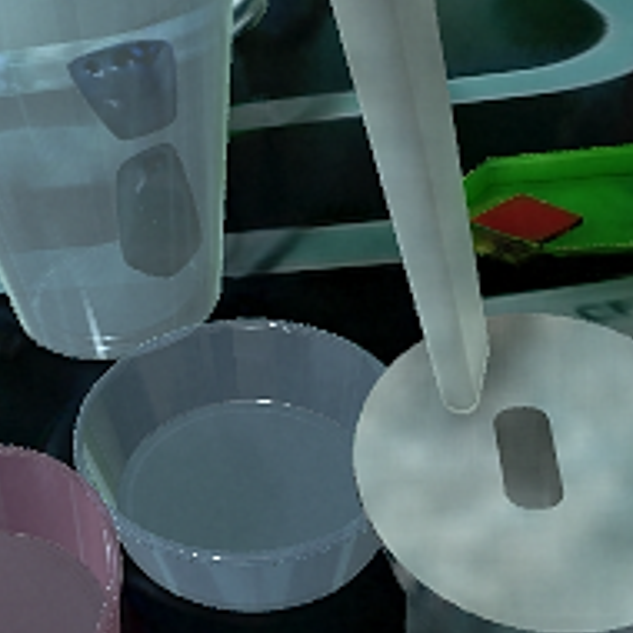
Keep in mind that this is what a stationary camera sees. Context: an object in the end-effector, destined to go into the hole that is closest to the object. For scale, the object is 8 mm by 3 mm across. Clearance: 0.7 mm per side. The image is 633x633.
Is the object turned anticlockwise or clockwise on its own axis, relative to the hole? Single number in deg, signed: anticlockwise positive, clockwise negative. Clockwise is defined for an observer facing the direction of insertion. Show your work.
Across its leading end, its midline runs from (449, 371) to (483, 377)
Matched to the hole, that would run from (448, 376) to (483, 373)
So it's rolled about 17° clockwise
=> -17

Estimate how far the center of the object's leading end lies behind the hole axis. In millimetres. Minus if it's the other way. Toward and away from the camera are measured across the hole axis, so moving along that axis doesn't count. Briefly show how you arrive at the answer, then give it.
Leading end at (466, 374), hole at (527, 456)
Gap along the axis ≈ 0.4 mm
Pushed straight in, it lands at (466, 376)
Its miss has a component of 83.3 px away from the viewer
Scale that way ≈ 10.21 px/mm
Offset = 83.3 / 10.21 = 8.2 mm
=> 8.2

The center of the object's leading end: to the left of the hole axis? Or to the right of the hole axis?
left

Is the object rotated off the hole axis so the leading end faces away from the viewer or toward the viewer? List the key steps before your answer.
Leading end at (466, 374)
30 mm back along its center line: (426, 189)
If it were straight, that would be at (424, 173)
The difference has a component of 16.2 px toward the viewer
At about 11.19 px/mm, that's 16.2 / 11.19 = 1.4 mm
Its rear end leans asin(1.4 / 30) = 3° that way, so its leading end points away from the viewer
=> away
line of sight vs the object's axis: 25°
